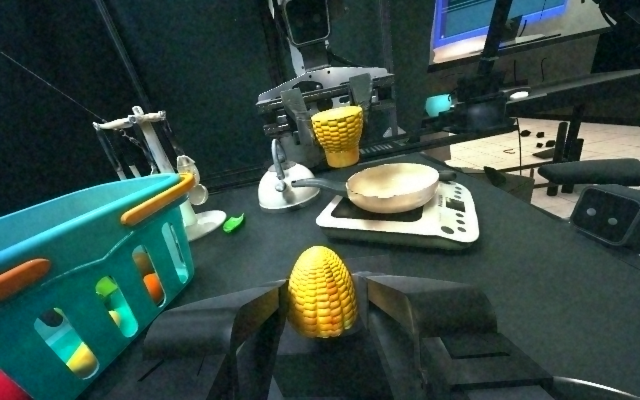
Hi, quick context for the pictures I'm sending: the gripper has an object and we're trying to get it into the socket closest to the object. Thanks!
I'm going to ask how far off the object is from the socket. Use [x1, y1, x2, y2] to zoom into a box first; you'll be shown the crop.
[170, 130, 440, 400]
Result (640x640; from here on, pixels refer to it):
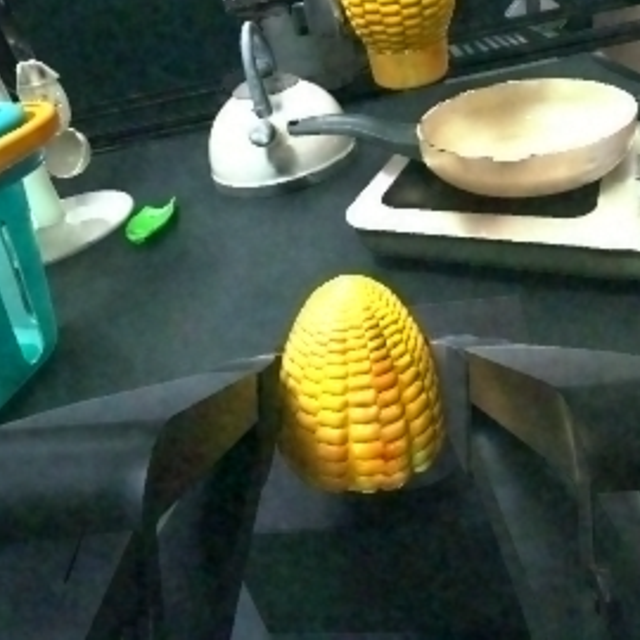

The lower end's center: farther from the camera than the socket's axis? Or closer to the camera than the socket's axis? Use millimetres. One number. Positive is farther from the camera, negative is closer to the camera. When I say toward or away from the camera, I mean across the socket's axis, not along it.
-19.6

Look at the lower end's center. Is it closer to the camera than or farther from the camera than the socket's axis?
Closer

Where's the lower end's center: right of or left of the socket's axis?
Left

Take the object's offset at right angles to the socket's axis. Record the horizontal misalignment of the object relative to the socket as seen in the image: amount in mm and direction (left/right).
10.8 mm left

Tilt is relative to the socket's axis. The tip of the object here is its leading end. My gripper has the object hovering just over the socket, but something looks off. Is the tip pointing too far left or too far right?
Too far left.

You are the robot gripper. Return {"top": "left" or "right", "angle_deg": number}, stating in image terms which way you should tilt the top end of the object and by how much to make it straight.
{"top": "left", "angle_deg": 8}

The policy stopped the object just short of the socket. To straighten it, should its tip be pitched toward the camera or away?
Its tip should be pitched away from the camera.

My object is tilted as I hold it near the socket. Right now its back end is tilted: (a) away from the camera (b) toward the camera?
a

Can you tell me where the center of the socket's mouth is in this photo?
(402,419)

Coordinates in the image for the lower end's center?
(361,427)

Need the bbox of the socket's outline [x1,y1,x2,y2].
[330, 364, 476, 489]

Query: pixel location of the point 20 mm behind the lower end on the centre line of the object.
(354,353)

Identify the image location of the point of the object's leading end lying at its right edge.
(442,414)

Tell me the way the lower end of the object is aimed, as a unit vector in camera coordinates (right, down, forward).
[0.08, 0.97, 0.25]

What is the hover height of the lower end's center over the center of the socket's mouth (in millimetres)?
23.9

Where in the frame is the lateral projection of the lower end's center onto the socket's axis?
(387,357)

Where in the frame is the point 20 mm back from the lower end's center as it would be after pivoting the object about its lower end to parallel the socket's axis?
(343,364)
